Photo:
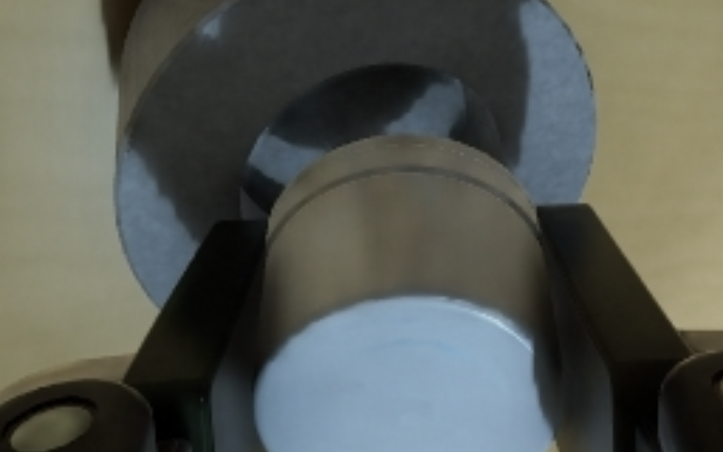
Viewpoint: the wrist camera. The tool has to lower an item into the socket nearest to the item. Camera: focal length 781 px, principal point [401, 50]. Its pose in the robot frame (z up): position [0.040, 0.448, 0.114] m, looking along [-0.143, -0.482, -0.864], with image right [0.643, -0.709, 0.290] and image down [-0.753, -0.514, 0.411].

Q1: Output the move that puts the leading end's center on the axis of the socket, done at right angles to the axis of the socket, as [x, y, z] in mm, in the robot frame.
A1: [0.4, 0.0, 0.0]
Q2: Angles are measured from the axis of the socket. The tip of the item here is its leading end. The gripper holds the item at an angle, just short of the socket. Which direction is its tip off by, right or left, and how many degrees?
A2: Right, 15 degrees
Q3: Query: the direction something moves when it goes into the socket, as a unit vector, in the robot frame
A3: [0.00, 0.00, -1.00]
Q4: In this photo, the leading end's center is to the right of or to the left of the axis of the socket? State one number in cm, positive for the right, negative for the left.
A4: -0.04
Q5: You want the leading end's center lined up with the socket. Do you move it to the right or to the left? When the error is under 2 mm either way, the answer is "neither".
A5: neither
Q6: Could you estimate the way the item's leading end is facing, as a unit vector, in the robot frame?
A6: [0.18, -0.20, -0.96]
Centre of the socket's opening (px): [377, 185]
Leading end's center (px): [403, 250]
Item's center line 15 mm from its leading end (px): [407, 347]
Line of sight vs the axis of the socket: 38°
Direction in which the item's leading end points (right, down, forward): [-0.02, -0.43, 0.90]
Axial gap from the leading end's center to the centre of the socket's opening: 1.32 cm
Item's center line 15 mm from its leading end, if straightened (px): [446, 342]
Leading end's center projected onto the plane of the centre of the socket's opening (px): [374, 187]
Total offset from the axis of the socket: 0.04 cm
